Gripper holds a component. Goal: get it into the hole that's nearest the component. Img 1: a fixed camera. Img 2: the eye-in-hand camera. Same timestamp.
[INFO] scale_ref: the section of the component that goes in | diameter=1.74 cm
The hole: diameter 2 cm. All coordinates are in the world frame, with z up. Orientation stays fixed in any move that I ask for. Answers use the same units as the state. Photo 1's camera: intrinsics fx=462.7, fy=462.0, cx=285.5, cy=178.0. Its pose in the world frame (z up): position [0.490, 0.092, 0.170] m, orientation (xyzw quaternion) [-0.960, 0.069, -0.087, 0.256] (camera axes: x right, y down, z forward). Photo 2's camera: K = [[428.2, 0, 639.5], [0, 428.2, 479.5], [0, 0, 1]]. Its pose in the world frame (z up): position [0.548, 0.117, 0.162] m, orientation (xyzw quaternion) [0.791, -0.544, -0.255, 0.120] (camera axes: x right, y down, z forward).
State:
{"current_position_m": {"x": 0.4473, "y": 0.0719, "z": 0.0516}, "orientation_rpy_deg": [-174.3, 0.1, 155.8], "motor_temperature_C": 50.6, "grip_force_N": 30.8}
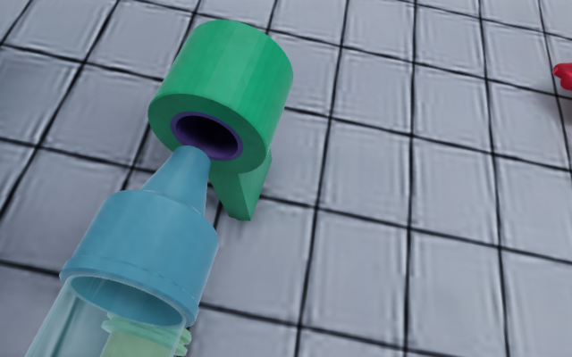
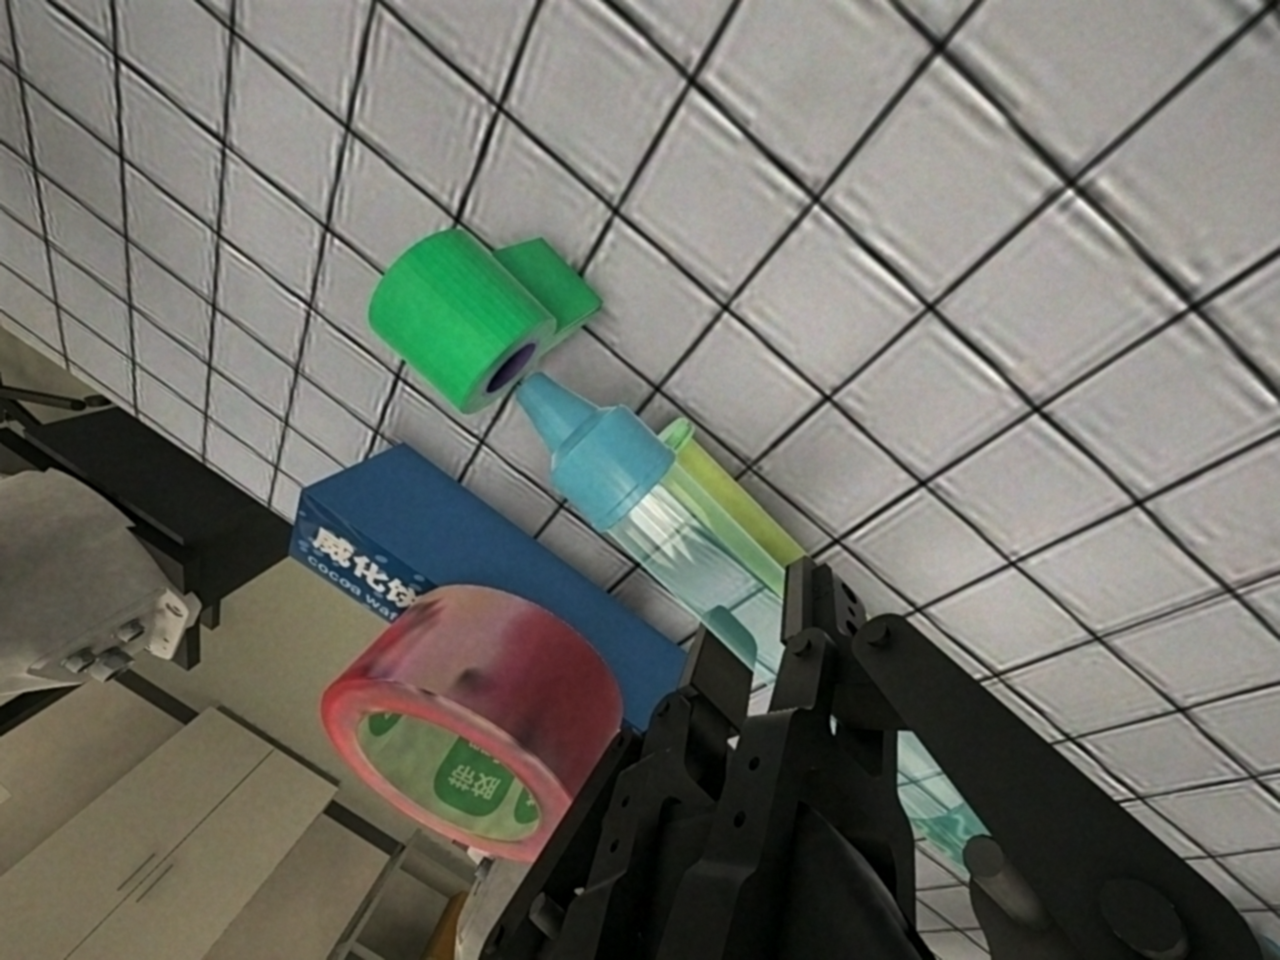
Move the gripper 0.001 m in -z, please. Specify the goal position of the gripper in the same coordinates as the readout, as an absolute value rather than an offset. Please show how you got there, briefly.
Now at {"x": 0.4473, "y": 0.0719, "z": 0.0516}
Move by {"x": 0.0000, "y": 0.0000, "z": -0.0010}
x: 0.4473 + 0.0000 = 0.4473
y: 0.0719 + 0.0000 = 0.0719
z: 0.0516 - 0.0010 = 0.0506
So: {"x": 0.4473, "y": 0.0719, "z": 0.0506}
